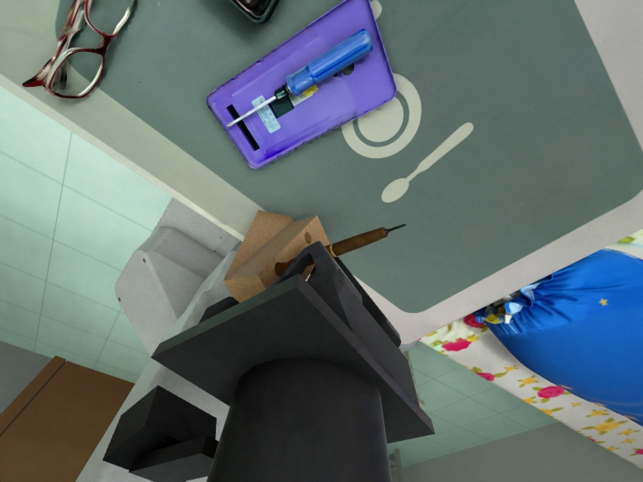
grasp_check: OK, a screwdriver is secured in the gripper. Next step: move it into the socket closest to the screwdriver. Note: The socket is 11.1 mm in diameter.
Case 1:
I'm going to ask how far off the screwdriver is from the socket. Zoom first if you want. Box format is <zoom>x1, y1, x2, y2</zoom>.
<zoom>240, 220, 340, 320</zoom>
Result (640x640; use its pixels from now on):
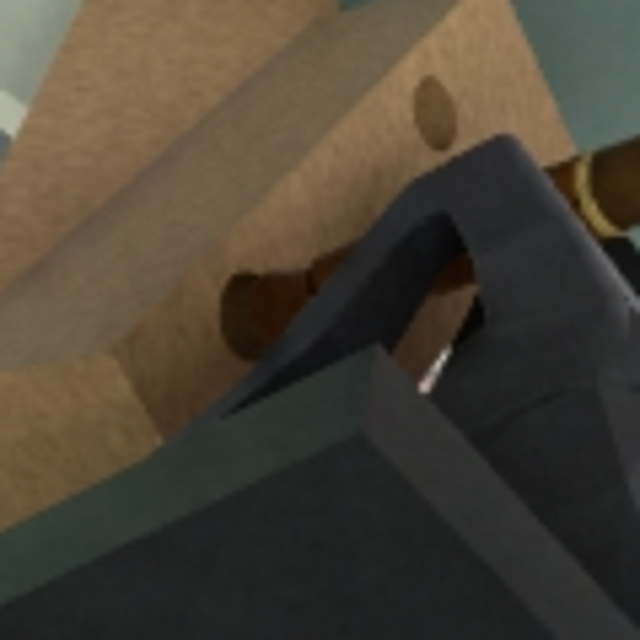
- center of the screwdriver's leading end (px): (276, 310)
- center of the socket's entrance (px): (250, 316)
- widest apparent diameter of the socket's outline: 93 px
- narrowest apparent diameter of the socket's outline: 61 px
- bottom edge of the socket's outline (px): (258, 363)
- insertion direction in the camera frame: [-0.84, 0.19, 0.51]
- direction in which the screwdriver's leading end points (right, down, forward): [-0.80, 0.31, 0.51]
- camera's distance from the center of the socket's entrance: 20.7 cm
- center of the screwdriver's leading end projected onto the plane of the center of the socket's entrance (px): (258, 314)
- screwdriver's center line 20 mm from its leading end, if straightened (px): (410, 286)
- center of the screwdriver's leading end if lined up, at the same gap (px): (267, 313)
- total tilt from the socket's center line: 7°
